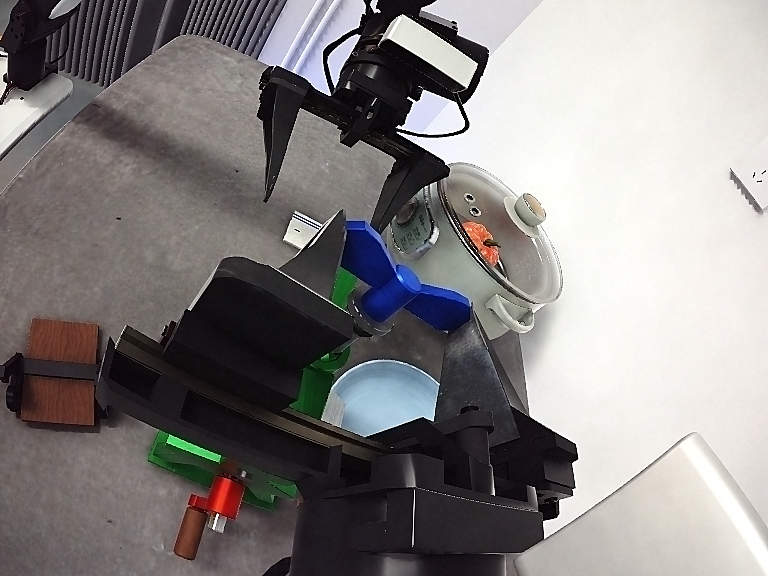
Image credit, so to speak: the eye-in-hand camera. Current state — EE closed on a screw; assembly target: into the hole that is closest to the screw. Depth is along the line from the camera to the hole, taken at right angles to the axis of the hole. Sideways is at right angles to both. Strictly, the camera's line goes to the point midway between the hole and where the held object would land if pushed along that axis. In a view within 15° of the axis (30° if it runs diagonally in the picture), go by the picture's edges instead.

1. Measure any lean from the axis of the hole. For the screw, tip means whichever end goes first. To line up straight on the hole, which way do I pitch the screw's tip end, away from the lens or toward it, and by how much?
Away from the lens, 15°

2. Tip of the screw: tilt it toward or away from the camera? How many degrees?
Away, 15°

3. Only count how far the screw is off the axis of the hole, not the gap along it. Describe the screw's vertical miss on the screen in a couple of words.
Too far down

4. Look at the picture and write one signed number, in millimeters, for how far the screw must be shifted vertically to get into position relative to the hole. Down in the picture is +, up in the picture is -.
-3.1 mm

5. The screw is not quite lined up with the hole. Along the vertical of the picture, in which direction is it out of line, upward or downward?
Downward
